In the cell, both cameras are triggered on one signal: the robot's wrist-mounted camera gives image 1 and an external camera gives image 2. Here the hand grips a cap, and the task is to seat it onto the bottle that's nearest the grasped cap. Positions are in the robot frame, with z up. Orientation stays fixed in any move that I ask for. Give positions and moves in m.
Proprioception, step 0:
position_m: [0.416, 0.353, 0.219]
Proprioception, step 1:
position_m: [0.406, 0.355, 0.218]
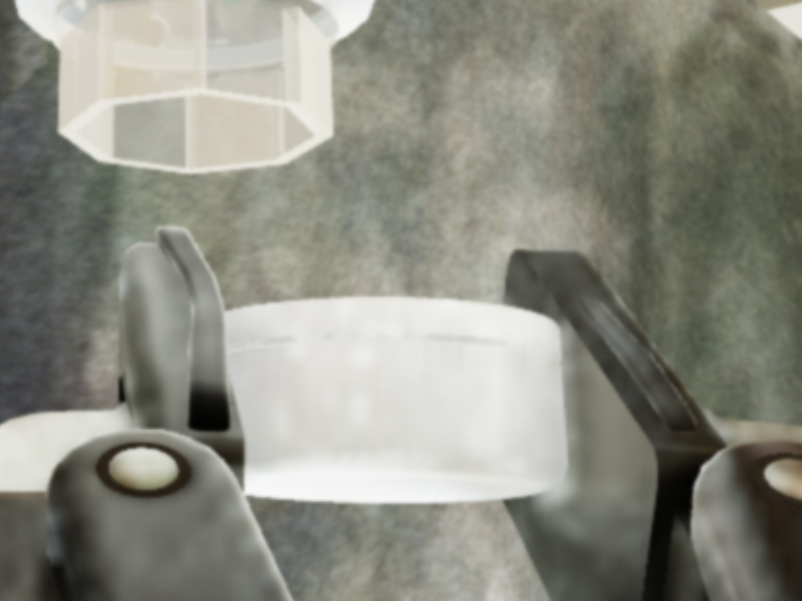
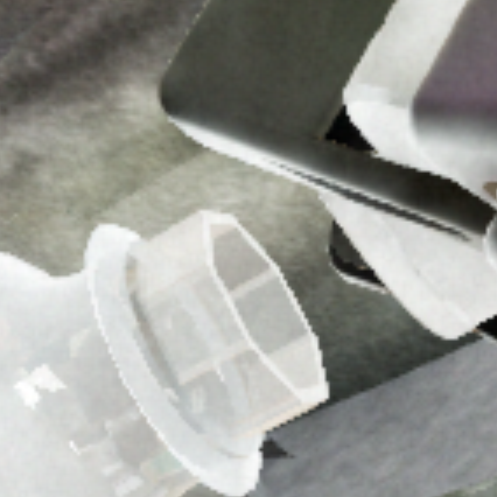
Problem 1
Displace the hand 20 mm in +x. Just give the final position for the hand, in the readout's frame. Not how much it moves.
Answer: [0.426, 0.355, 0.218]
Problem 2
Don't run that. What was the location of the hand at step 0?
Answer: [0.416, 0.353, 0.219]
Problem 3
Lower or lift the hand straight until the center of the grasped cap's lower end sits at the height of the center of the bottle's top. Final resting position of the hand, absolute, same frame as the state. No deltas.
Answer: [0.406, 0.355, 0.201]
